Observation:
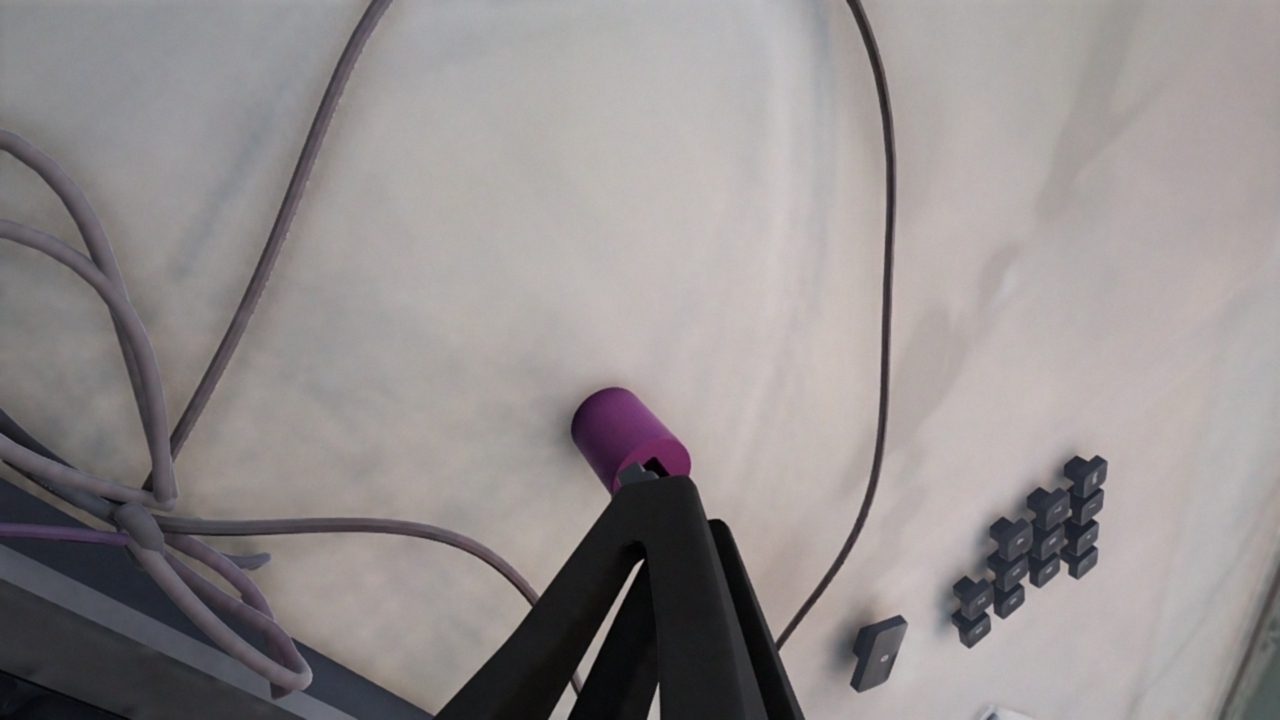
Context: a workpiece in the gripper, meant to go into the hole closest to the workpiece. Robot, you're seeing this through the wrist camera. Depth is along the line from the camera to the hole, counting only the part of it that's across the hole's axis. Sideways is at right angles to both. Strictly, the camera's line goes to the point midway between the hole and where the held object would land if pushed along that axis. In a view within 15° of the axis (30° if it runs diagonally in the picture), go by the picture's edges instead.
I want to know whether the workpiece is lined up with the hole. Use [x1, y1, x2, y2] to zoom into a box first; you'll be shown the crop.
[490, 370, 680, 560]
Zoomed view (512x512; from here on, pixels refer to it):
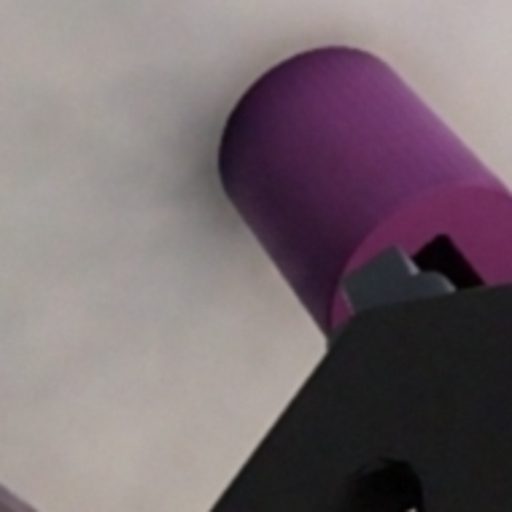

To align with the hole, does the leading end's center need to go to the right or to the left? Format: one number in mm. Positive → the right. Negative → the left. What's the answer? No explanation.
3

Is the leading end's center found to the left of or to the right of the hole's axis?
left

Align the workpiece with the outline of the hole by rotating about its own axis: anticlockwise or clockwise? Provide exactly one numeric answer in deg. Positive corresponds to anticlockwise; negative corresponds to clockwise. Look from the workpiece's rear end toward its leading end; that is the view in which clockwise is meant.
-1.0

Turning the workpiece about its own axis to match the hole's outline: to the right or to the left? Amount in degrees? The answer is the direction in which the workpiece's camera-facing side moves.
1.0° right

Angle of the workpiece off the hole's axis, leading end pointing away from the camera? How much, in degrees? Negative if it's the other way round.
-0.1

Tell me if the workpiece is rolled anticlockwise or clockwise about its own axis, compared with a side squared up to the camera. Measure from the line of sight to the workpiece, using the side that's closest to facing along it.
anticlockwise

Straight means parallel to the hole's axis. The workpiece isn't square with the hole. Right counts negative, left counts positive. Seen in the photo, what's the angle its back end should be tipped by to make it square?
-9.3°

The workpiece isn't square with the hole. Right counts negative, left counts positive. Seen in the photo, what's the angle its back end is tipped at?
9.3°

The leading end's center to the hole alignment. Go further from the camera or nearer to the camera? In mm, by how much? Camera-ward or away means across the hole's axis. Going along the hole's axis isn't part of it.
9 mm further

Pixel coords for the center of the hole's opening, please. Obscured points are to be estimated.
(439, 289)

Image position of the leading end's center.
(392, 292)

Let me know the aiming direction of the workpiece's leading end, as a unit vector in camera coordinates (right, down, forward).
[-0.31, -0.49, 0.81]

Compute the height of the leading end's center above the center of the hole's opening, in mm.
6

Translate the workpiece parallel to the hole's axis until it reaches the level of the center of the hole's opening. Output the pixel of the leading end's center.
(359, 250)
